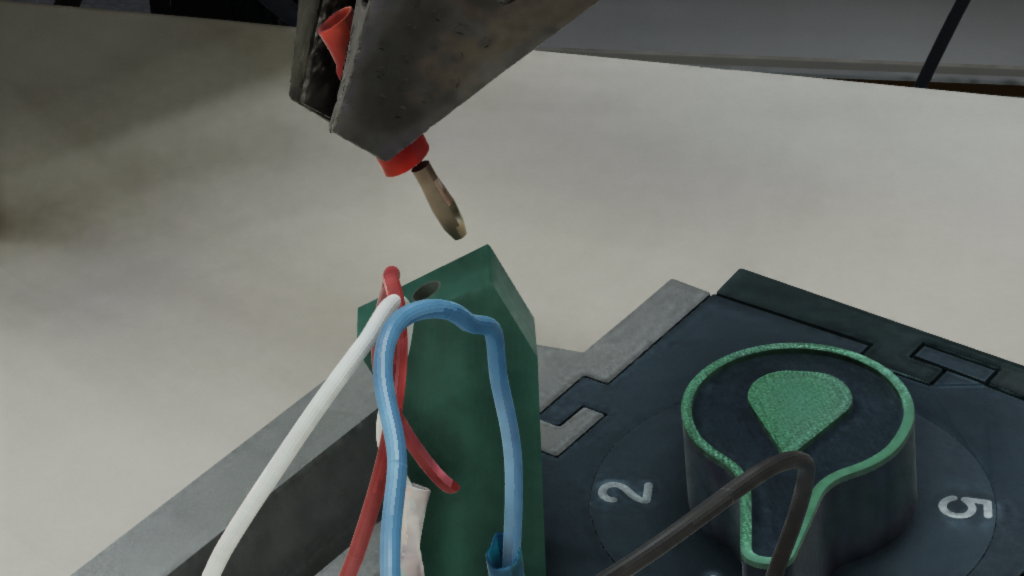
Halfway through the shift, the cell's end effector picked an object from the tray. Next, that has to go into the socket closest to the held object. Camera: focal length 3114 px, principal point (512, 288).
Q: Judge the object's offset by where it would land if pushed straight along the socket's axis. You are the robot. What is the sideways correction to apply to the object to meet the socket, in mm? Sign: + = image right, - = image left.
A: -9.8 mm
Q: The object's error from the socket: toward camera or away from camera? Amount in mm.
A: Away from camera, 1.7 mm.
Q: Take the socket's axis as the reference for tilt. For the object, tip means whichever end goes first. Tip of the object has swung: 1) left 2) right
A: 1
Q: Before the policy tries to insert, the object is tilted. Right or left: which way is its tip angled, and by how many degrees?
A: Left, 2.8 degrees
